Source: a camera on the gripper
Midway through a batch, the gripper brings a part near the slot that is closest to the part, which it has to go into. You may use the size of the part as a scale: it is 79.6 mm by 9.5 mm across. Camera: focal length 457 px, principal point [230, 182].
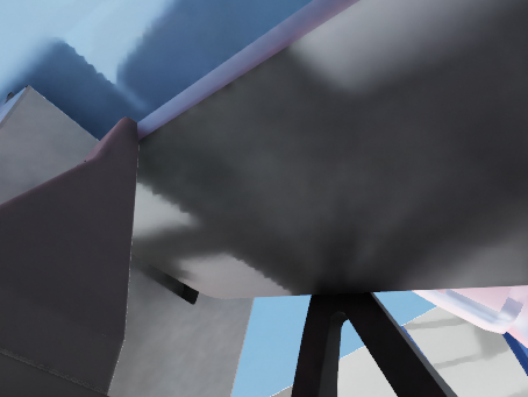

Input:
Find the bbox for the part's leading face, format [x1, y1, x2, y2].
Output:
[48, 186, 212, 296]
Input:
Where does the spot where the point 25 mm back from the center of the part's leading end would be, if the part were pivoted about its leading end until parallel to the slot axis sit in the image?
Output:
[182, 236]
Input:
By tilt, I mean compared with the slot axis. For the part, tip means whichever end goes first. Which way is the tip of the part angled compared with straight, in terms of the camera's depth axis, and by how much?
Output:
Away from the camera, 10°
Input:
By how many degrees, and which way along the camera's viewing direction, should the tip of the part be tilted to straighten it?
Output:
10° toward the camera
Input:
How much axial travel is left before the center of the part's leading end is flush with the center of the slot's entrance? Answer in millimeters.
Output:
6 mm
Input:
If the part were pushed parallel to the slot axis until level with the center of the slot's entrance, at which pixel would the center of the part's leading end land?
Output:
[129, 247]
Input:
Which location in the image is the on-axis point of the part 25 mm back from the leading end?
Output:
[172, 237]
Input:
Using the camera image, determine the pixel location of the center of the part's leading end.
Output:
[139, 245]
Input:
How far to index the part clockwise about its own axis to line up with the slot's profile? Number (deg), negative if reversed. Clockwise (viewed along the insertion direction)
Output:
1
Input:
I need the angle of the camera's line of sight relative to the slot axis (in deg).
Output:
36
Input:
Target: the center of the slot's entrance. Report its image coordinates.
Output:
[129, 248]
